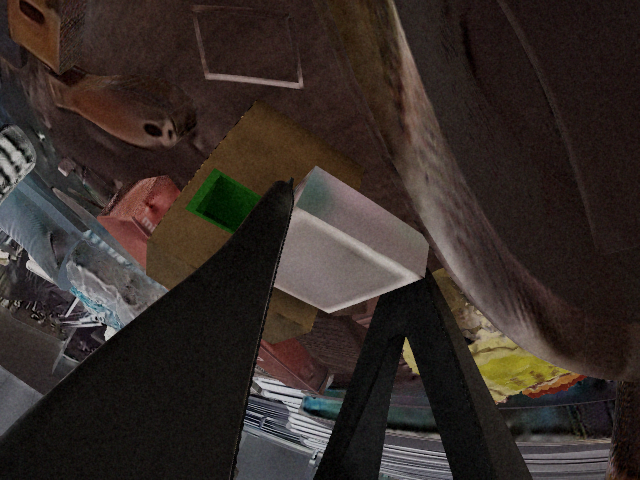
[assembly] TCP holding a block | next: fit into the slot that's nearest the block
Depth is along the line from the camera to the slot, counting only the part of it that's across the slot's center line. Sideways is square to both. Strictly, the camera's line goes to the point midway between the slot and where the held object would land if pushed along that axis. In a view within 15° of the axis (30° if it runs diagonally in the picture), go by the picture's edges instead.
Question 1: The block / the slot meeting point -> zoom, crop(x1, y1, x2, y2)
crop(90, 80, 440, 430)
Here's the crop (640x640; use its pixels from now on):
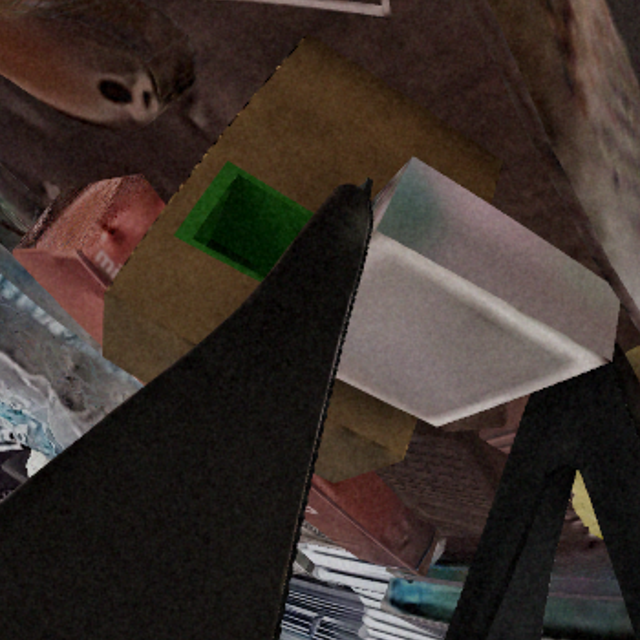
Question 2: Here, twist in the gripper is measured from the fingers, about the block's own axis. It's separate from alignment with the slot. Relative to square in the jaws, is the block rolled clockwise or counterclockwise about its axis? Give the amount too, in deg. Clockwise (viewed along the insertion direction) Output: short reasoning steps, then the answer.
Across its leading end, its midline runs from [285, 309] to [443, 402]
Square in the fingers, that would run from [282, 315] to [445, 396]
So it's rolled about 4° clockwise
Final answer: Clockwise, 4°
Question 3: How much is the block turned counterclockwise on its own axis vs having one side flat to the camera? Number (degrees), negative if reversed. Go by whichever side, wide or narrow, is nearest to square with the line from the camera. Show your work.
Across its leading end, its midline runs from [285, 309] to [443, 402]
Square to the camera, that would run from [316, 278] to [419, 437]
So it's rolled about 30° counterclockwise
Final answer: 30
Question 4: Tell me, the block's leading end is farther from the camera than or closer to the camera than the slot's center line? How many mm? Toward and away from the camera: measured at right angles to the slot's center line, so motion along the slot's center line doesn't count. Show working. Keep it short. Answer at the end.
Leading end at [367, 358], slot at [301, 256]
Gap along the axis ≈ 0.0 mm
Pushed straight in, it lands at [367, 358]
Its miss has a component of 27.0 px closer to the camera
Scale that way ≈ 4.67 px/mm
Offset = 27.0 / 4.67 = 5.8 mm
Final answer: Closer, 5.8 mm
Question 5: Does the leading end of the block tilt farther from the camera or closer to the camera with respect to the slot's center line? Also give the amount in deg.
Farther, 1°
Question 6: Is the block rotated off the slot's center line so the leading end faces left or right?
Left
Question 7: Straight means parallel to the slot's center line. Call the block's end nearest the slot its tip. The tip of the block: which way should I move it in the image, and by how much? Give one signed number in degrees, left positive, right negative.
-2°
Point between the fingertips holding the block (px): [468, 289]
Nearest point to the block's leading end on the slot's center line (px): [301, 256]
